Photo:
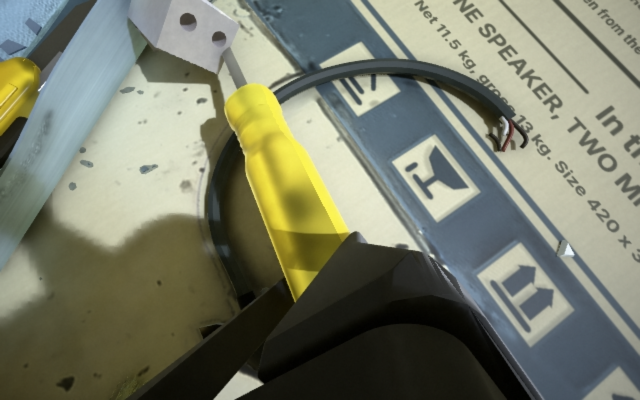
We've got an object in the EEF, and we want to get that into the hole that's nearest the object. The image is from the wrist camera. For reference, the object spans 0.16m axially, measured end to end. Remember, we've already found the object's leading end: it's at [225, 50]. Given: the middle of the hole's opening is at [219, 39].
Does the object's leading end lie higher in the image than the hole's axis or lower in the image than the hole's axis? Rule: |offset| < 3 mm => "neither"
neither
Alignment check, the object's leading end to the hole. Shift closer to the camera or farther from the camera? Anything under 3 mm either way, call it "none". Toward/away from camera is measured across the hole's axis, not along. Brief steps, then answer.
Leading end at [225, 50], hole at [219, 39]
Gap along the axis ≈ 3.1 mm
Pushed straight in, it lands at [223, 48]
Its miss has a component of 8.1 px farther from the camera
Scale that way ≈ 1.79 px/mm
Offset = 8.1 / 1.79 = 4.5 mm
Final answer: closer
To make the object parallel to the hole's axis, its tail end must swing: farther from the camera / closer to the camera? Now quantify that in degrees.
farther, 3°
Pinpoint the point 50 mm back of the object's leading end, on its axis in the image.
[252, 109]
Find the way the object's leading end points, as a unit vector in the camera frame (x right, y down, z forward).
[-0.41, -0.81, 0.42]
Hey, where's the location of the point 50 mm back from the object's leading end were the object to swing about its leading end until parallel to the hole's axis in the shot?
[274, 92]
